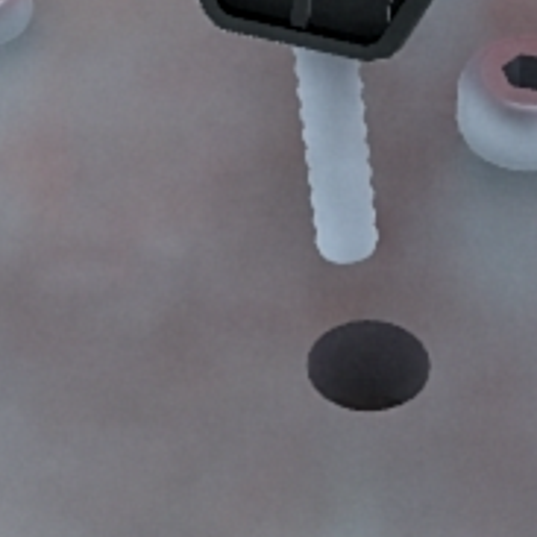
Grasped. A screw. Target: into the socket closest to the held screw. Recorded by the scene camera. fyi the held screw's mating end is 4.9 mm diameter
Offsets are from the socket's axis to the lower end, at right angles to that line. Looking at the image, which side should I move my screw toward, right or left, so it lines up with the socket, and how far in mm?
Right, 1.8 mm
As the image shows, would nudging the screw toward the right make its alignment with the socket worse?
No
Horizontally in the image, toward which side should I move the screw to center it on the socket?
The right.
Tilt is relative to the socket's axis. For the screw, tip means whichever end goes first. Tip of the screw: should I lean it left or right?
Left.
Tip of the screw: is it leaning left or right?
Right.
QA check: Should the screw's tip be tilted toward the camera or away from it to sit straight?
The tip should be tilted 11° away from the camera.
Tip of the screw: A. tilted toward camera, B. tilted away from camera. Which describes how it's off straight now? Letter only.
A
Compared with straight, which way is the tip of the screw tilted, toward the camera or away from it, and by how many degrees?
Toward the camera, 11°
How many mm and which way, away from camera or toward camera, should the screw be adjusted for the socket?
4.8 mm toward the camera.
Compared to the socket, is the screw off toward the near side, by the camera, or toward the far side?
Toward the far side, 4.8 mm.
